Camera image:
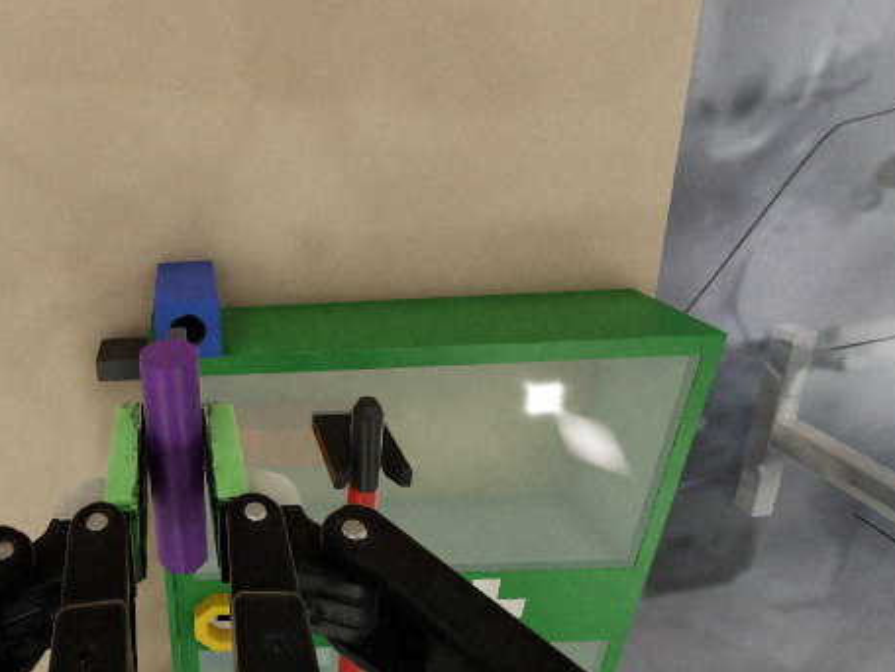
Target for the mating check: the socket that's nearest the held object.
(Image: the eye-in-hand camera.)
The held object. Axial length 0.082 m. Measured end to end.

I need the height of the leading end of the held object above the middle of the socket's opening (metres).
0.007
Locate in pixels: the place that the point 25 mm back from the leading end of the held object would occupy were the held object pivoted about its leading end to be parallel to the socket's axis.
(176, 366)
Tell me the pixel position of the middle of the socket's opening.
(187, 331)
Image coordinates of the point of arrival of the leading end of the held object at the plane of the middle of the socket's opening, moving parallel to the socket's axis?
(176, 325)
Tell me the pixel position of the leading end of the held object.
(176, 334)
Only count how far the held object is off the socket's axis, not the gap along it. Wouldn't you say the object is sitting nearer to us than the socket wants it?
Yes
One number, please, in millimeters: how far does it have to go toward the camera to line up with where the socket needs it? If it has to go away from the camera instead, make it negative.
-3 mm
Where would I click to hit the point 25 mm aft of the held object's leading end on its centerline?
(176, 366)
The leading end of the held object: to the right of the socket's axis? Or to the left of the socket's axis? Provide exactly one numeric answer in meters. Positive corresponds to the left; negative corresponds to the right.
+0.005
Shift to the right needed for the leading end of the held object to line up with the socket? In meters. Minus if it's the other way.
+0.005
